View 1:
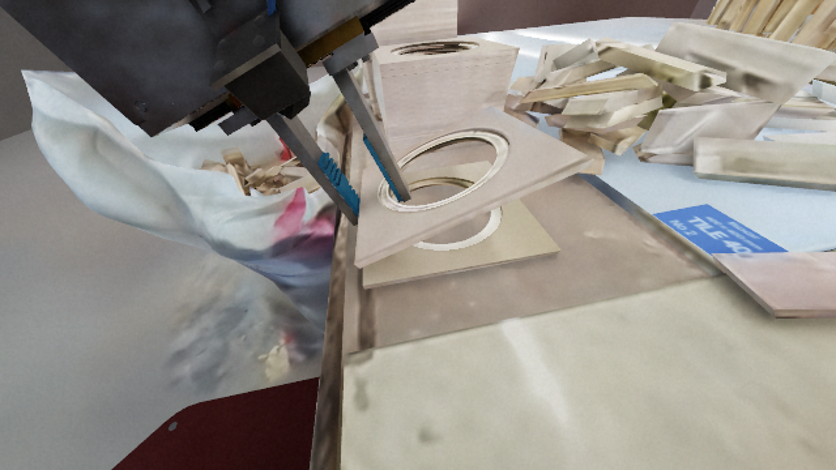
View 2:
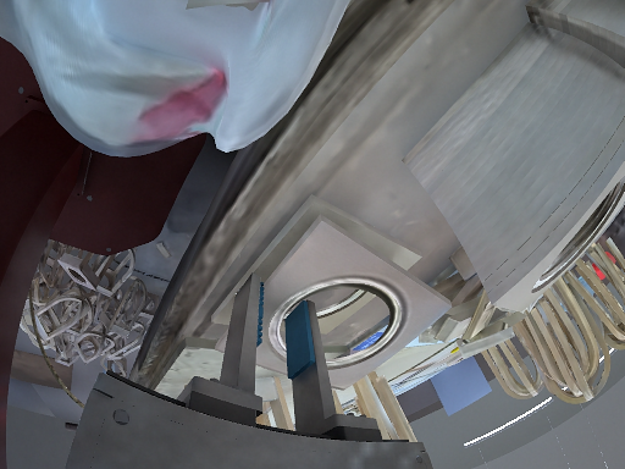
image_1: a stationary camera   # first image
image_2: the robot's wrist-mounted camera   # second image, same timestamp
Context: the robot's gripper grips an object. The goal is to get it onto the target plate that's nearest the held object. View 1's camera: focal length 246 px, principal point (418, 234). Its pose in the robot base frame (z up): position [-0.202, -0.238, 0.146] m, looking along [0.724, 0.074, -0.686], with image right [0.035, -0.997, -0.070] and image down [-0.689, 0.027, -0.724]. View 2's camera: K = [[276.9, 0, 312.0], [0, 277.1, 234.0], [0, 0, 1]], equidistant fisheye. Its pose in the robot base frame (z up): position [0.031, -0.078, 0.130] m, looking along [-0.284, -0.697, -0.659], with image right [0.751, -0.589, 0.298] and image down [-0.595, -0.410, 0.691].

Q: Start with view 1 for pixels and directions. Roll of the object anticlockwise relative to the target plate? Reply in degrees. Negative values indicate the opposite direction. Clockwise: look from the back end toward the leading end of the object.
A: 0

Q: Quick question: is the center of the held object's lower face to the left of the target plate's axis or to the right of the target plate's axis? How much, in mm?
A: 0.2 mm left

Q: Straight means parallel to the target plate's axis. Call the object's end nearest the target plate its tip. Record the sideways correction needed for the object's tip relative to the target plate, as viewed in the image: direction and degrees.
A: Left, 20°

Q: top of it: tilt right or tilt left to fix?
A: right

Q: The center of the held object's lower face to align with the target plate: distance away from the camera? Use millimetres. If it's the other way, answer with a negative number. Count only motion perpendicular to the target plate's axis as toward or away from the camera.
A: +0.9

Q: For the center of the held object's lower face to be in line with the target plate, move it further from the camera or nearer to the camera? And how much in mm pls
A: 0.9 mm further
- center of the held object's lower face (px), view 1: (440, 171)
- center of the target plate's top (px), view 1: (441, 207)
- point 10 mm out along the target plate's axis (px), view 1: (441, 196)
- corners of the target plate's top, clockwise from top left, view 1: (361, 178), (488, 160), (562, 250), (361, 286)
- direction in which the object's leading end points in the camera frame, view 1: [0.40, 0.69, 0.60]
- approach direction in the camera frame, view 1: [0.07, 0.72, 0.69]
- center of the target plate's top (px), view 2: (322, 291)
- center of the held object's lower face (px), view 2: (335, 327)
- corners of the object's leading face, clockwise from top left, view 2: (320, 213), (450, 300), (343, 385), (215, 344)
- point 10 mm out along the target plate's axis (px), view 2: (327, 302)
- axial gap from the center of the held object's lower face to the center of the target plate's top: 31.5 mm
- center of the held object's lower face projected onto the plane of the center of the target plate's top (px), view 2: (321, 291)
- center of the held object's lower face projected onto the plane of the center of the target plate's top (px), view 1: (440, 207)

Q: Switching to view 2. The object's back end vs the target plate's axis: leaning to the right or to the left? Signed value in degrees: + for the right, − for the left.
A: -7
